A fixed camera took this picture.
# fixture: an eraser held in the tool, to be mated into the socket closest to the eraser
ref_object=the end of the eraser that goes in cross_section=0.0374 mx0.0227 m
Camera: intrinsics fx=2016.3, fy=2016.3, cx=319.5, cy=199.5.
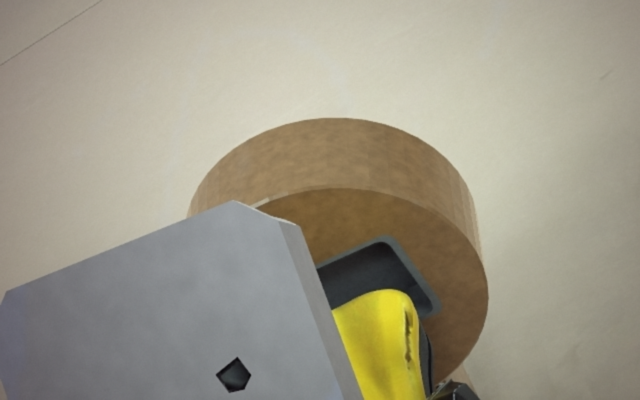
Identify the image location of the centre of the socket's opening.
[335, 307]
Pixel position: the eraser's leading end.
[336, 325]
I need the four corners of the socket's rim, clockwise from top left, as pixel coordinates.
[234, 306], [386, 237], [436, 309], [287, 374]
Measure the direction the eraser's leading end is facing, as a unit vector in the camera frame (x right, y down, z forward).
[-0.20, -0.80, 0.57]
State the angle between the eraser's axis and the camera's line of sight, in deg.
59
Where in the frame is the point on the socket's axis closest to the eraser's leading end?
[336, 325]
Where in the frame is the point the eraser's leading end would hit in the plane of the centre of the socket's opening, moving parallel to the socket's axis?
[335, 307]
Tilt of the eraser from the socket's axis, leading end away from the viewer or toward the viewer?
toward
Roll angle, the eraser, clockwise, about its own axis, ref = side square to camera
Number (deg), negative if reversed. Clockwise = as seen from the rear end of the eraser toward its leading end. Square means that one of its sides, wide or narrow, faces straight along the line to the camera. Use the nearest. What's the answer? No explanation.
-7
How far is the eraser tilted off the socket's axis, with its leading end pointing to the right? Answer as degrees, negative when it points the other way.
-9
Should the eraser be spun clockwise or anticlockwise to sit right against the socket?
anticlockwise
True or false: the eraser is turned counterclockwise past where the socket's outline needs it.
False
